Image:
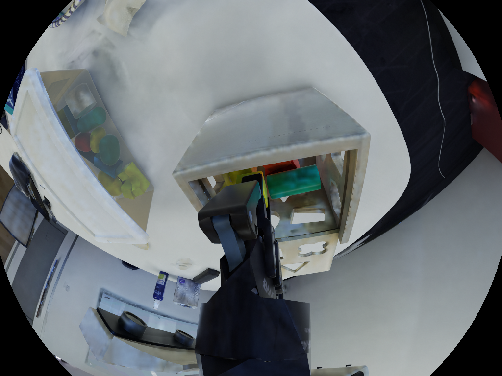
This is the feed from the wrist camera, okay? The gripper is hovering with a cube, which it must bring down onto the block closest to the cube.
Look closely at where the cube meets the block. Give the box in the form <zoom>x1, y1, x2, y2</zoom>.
<zoom>190, 140, 290, 240</zoom>
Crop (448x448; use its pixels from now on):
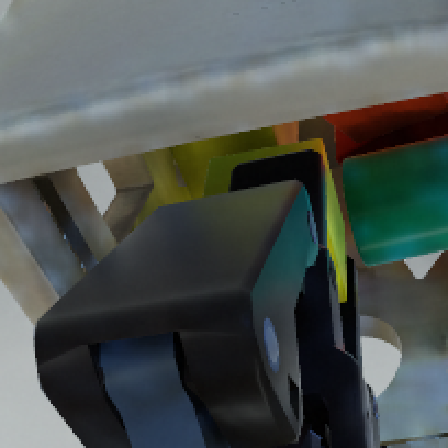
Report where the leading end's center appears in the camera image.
[278, 192]
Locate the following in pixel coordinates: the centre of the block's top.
[232, 171]
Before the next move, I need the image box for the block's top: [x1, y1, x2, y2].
[164, 119, 297, 218]
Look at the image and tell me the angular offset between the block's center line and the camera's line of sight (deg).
40°
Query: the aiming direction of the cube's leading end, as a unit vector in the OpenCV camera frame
[0.04, -0.64, 0.77]
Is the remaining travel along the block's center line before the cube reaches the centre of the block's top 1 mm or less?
no
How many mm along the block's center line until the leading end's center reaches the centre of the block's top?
10.4 mm
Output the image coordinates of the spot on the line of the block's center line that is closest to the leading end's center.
[229, 196]
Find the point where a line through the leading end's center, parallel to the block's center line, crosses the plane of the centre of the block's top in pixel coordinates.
[280, 167]
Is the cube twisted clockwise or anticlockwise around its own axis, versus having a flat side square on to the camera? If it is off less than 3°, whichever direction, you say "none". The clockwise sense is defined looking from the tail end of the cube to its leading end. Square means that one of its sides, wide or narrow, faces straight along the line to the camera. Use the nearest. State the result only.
anticlockwise
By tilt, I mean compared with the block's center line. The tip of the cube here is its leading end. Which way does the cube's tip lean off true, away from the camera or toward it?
Away
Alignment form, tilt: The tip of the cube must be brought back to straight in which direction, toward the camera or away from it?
The tip must be brought back 3° toward the camera.
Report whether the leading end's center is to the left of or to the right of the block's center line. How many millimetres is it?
right, 12.8 mm
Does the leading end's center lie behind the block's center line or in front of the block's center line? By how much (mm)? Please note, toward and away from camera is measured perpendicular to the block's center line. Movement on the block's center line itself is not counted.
in front, 3.1 mm
